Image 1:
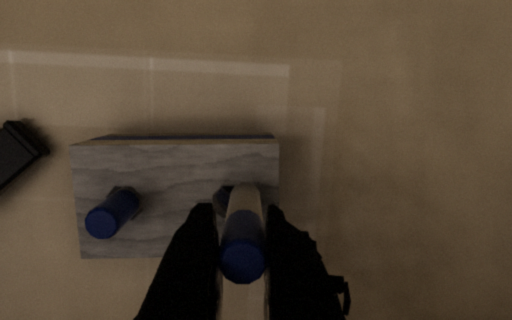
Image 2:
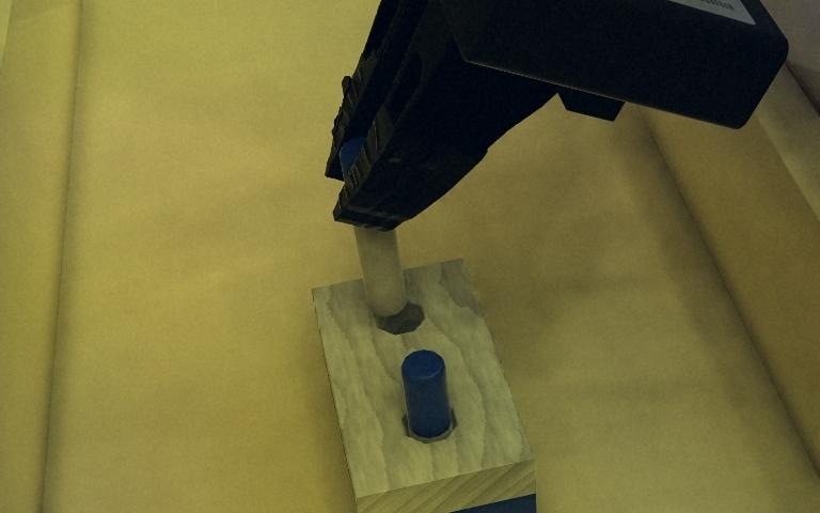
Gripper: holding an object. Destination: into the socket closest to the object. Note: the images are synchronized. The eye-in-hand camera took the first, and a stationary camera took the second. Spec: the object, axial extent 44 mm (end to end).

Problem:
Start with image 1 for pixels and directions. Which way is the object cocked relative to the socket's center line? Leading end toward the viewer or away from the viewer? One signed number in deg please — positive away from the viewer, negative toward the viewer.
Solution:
+1.3

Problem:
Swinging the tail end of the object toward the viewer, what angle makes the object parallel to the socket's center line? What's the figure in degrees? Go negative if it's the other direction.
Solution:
-1.3

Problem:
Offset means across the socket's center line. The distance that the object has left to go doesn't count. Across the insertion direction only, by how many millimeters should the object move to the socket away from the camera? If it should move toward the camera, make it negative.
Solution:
+2 mm

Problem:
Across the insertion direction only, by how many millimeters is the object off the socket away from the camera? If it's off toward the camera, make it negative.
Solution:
-2 mm

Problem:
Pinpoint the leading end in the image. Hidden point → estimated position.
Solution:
(245, 195)

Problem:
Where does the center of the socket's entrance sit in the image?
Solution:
(230, 201)

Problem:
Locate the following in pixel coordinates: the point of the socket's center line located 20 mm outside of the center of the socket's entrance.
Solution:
(226, 227)

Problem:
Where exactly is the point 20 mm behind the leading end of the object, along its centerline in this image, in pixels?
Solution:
(244, 217)

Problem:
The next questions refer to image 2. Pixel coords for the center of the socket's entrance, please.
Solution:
(399, 316)

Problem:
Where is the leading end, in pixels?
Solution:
(387, 303)

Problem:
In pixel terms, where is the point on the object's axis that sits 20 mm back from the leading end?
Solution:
(375, 236)

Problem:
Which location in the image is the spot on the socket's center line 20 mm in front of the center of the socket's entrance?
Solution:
(390, 248)

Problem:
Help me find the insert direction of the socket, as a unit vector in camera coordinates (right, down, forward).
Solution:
[0.09, 0.74, 0.66]

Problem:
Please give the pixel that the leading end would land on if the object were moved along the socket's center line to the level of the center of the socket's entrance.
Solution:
(387, 304)

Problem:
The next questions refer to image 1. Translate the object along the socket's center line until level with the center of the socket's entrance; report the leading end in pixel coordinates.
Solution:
(245, 195)
